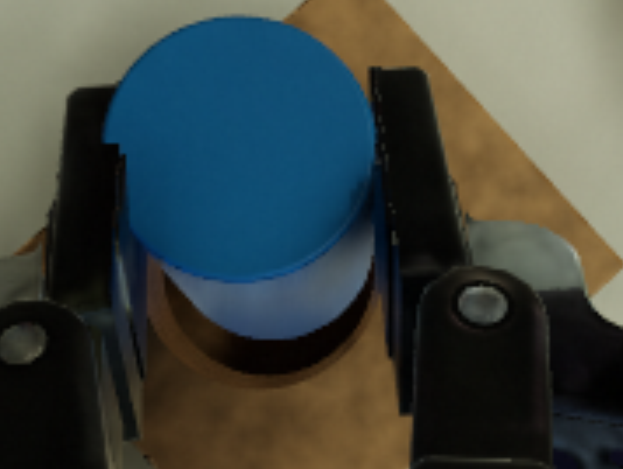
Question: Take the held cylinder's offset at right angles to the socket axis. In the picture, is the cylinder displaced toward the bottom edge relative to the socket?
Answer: No

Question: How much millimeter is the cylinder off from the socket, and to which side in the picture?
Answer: 1.6 mm to the right

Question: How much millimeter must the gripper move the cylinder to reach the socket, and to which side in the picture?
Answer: 1.6 mm to the left

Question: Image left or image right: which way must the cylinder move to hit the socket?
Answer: Image left

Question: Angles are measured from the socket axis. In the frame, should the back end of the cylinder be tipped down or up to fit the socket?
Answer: down

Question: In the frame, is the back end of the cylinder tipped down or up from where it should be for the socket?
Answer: up
